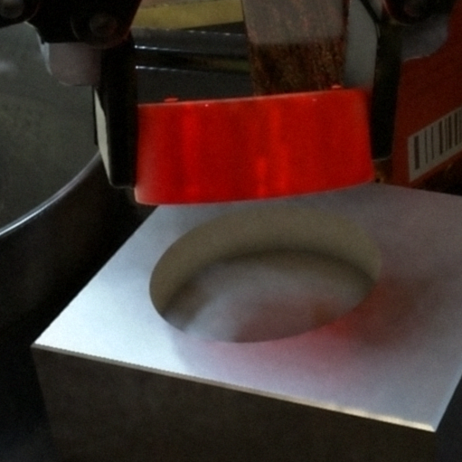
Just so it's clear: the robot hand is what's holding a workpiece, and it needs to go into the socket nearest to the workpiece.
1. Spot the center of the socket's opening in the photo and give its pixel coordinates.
x=265, y=270
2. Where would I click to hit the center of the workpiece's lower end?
x=256, y=192
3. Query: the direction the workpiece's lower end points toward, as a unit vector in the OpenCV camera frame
[0.08, 0.99, 0.12]
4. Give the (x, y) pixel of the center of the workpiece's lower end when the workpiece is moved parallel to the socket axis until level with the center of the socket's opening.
x=265, y=270
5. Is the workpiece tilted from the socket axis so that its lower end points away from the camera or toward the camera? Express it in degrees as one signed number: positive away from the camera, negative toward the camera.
-27
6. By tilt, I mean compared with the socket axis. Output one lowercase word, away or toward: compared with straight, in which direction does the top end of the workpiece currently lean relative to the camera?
away
